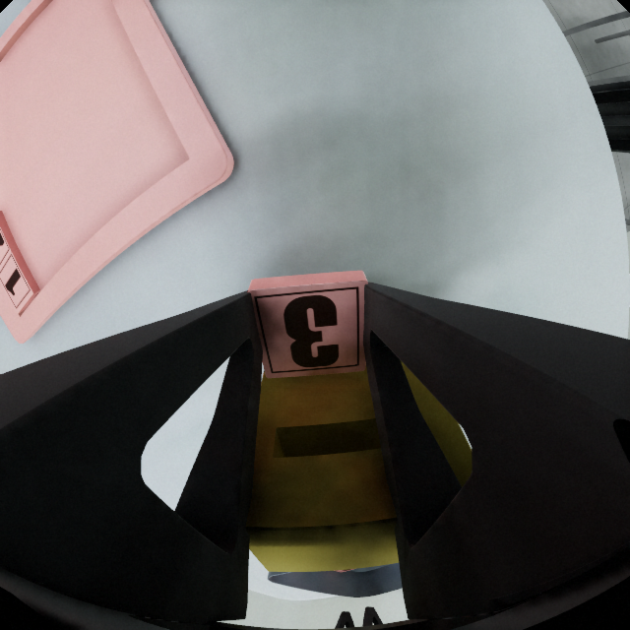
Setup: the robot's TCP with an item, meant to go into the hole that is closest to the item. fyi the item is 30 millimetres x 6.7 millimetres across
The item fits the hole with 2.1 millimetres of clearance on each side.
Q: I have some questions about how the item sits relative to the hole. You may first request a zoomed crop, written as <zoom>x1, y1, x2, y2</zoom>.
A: <zoom>180, 170, 520, 510</zoom>
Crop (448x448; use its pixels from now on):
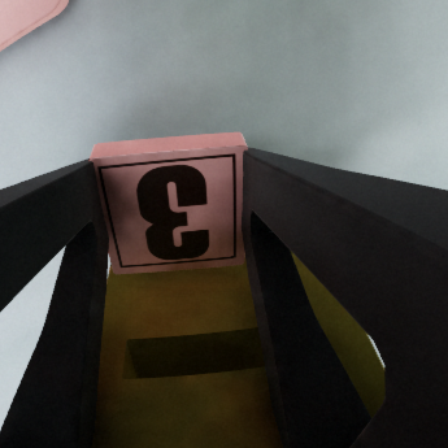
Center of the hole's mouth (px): (208, 352)
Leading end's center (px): (178, 260)
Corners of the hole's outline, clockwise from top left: (126, 339), (286, 323), (298, 361), (122, 379)
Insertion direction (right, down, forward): [0.11, 0.90, 0.43]
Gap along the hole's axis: 8.0 mm
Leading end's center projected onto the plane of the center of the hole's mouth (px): (181, 287)
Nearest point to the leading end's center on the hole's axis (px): (206, 325)
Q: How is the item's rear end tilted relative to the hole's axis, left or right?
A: Right
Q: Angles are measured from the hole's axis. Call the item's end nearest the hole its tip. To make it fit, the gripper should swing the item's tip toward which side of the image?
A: Right
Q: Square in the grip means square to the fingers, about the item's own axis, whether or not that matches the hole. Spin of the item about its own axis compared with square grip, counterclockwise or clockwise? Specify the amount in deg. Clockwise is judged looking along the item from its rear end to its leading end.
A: Counterclockwise, 1°
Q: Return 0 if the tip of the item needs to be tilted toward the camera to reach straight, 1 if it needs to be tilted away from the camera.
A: 0
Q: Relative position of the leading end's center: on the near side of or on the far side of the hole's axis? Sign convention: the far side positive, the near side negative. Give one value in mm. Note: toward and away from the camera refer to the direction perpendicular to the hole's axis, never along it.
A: 22.1
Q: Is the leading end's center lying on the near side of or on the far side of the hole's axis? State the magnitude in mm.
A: Far side, 22.1 mm
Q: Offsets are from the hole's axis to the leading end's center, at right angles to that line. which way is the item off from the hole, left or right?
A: left
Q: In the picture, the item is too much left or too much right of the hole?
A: Too much left
